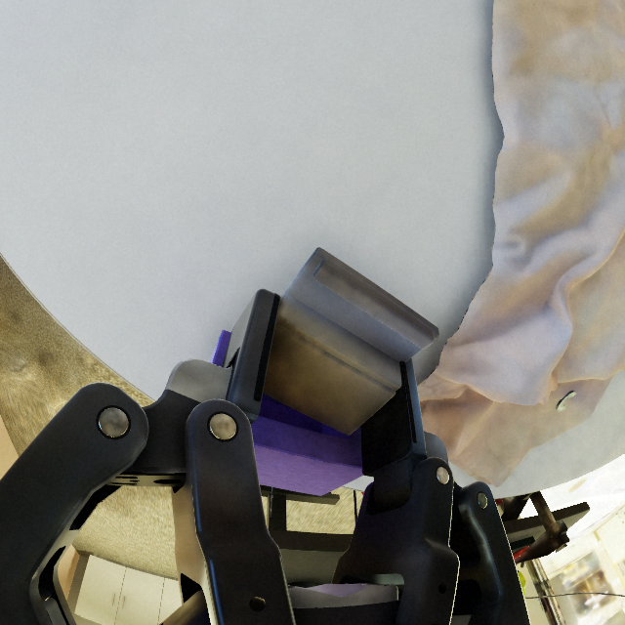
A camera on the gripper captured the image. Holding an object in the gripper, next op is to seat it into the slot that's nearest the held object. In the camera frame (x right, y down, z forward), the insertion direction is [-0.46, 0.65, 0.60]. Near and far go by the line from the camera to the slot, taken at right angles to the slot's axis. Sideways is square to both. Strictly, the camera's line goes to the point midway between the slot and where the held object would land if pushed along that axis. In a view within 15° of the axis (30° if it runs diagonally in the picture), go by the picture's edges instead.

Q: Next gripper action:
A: Swing the object's tail end 5° left, pivoting on its leading end. Turn it 9° counterclockwise, as seen from its tail end. Shift the object 2 mm right. Then push it straight in.

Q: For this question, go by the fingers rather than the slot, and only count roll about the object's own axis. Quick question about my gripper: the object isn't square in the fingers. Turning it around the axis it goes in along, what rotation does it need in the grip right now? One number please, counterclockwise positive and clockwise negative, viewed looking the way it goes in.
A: 9°

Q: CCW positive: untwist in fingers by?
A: +9°
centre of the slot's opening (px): (296, 400)
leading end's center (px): (300, 386)
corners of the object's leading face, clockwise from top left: (253, 334), (355, 391), (348, 437), (232, 378)
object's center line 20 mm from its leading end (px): (333, 356)
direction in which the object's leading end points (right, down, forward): [-0.51, 0.59, 0.63]
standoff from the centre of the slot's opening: 7 mm
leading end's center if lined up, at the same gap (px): (304, 391)
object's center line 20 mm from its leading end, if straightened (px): (330, 352)
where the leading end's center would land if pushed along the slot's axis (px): (291, 396)
